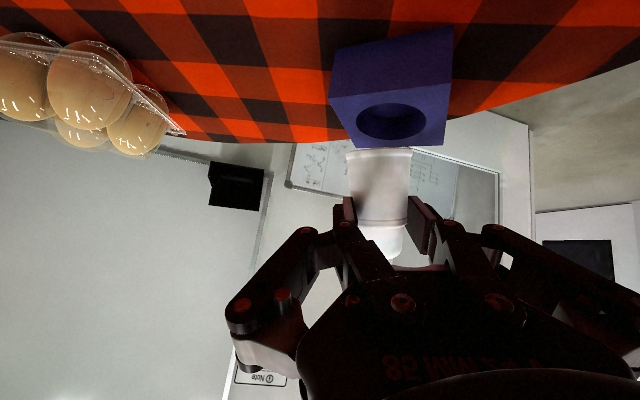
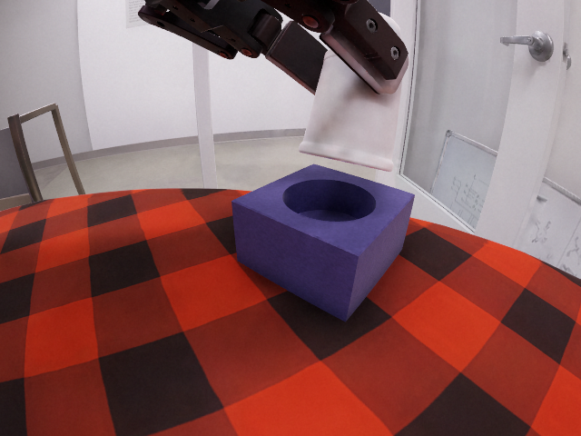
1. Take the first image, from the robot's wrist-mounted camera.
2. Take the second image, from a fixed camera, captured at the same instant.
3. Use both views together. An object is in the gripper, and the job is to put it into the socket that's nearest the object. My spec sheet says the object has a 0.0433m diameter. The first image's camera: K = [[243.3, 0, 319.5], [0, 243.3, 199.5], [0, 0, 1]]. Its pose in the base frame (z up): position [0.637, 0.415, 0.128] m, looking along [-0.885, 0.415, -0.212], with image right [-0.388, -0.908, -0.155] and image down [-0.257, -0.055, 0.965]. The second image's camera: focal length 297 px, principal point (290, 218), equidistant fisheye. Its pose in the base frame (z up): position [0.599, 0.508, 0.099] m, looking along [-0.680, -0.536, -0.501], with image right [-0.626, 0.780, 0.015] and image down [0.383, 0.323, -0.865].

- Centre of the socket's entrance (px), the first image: (389, 123)
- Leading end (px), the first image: (378, 151)
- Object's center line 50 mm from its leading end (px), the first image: (378, 225)
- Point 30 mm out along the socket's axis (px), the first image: (385, 165)
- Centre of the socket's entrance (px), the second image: (329, 197)
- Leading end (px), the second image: (345, 161)
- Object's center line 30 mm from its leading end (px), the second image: (357, 97)
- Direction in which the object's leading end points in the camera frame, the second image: [-0.19, 0.96, 0.21]
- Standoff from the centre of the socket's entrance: 19.4 mm
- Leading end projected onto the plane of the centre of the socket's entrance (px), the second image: (341, 200)
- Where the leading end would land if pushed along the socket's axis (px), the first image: (381, 125)
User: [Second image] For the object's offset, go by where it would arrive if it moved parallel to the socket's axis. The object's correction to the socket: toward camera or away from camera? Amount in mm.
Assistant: Away from camera, 1.7 mm.
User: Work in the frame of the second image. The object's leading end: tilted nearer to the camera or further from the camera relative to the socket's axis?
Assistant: Nearer
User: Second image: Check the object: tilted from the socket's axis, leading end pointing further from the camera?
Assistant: No
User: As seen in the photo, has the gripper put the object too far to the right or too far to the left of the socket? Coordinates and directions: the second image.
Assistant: It has put it too far to the right.
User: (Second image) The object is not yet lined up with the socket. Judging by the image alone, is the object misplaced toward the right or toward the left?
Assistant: Toward the right
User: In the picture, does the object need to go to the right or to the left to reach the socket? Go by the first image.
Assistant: It needs to go to the right.
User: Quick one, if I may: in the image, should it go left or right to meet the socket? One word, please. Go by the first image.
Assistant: right
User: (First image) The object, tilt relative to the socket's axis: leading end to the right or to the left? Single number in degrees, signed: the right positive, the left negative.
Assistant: -7
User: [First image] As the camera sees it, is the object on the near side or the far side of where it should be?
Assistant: the far side
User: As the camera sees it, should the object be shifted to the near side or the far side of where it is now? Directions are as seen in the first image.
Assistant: the near side
